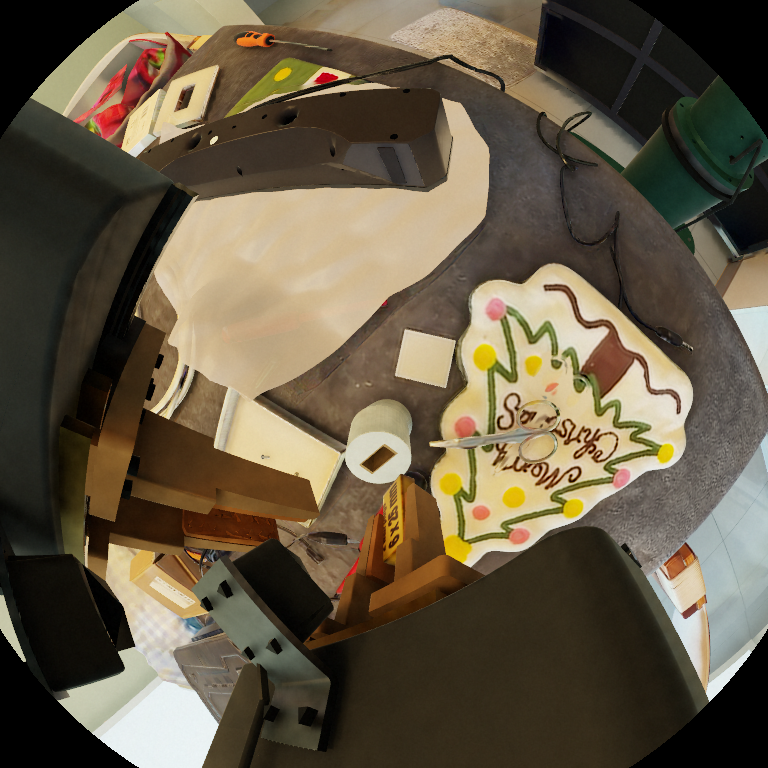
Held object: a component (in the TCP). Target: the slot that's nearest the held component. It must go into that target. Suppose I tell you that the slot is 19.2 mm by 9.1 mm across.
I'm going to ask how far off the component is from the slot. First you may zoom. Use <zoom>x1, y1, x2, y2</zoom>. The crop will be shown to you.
<zoom>290, 350, 510, 570</zoom>
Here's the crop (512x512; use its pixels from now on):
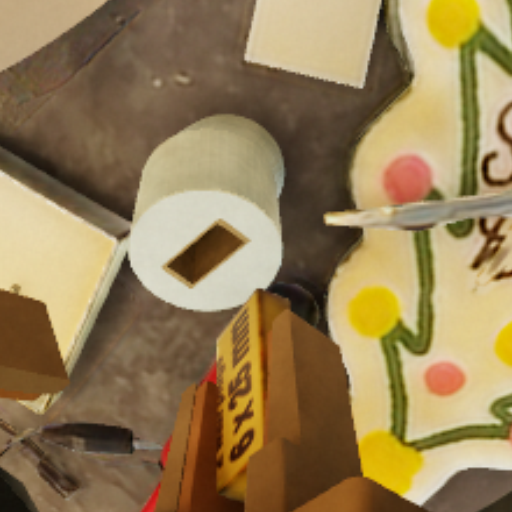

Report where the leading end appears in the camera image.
[251, 317]

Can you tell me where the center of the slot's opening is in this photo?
[204, 254]

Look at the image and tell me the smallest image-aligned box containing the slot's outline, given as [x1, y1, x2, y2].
[166, 221, 244, 285]

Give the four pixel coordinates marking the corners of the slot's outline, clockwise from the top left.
[166, 265], [218, 221], [244, 242], [192, 285]

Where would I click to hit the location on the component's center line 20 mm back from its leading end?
[252, 387]

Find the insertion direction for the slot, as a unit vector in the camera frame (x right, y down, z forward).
[0.02, -0.40, 0.92]

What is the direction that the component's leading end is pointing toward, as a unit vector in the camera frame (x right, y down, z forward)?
[0.02, -0.40, 0.91]

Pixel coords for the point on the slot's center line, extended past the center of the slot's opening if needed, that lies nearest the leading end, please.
[200, 345]

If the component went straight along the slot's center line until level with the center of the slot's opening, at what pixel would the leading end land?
[248, 227]

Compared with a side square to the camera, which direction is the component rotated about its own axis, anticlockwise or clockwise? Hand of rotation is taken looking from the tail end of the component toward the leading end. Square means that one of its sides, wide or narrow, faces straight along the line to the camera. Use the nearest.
clockwise

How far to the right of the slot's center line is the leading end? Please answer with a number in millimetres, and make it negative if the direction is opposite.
10.8

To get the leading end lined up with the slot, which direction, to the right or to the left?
left

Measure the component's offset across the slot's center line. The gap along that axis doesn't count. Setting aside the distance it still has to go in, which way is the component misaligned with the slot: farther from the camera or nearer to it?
Nearer

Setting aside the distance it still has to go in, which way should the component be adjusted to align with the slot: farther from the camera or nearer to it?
Farther

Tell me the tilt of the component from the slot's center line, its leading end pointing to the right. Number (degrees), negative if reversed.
0

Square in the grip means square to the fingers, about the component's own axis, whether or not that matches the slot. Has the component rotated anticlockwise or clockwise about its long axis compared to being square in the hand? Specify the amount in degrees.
11° anticlockwise

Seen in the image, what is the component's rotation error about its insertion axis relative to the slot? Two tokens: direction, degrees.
anticlockwise 14
